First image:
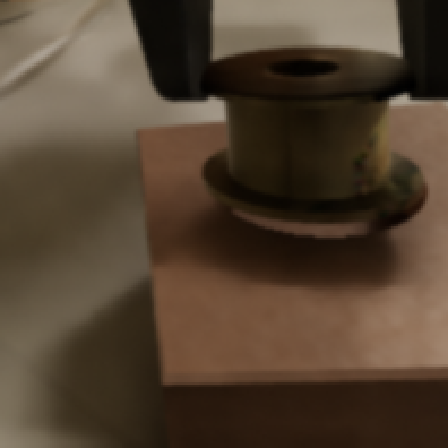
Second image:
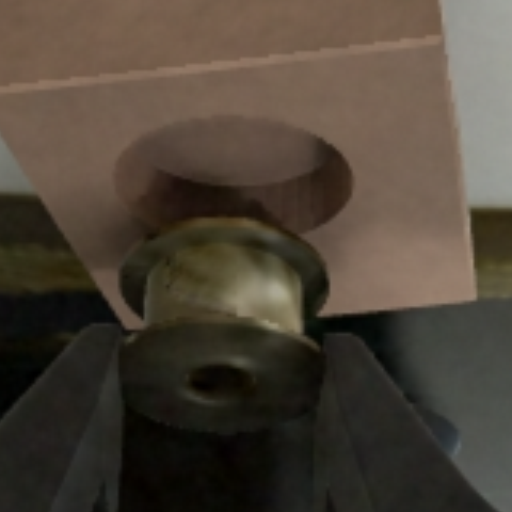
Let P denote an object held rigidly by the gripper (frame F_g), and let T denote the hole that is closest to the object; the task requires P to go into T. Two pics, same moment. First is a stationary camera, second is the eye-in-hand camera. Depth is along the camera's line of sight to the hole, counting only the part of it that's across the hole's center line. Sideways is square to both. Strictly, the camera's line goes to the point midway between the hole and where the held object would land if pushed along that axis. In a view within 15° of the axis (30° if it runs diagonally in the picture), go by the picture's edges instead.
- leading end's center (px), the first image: [307, 179]
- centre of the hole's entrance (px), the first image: [312, 180]
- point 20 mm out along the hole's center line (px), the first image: [306, 14]
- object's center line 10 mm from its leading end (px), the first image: [302, 84]
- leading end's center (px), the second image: [224, 280]
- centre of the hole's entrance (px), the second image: [232, 185]
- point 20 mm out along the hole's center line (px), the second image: [227, 382]
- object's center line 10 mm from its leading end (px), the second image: [221, 368]
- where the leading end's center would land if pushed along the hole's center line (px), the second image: [225, 234]
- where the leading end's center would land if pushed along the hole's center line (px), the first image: [308, 224]
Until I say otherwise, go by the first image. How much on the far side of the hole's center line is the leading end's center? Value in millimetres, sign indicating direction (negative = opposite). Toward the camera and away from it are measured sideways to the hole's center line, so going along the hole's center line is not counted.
-9
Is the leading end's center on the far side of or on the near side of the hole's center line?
near side
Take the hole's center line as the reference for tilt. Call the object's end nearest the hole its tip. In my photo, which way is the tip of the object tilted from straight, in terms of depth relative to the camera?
Toward the camera
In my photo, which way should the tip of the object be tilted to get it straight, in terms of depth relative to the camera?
Away from the camera
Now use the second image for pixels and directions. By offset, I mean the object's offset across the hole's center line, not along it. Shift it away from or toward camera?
Toward
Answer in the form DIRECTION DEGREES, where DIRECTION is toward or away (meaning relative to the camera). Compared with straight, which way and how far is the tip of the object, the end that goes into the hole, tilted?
away 7
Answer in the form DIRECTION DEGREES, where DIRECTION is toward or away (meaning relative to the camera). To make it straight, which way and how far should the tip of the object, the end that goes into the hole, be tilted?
toward 7
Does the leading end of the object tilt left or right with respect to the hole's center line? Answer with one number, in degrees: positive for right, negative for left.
0
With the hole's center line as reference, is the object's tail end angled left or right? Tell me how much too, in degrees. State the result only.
0 deg
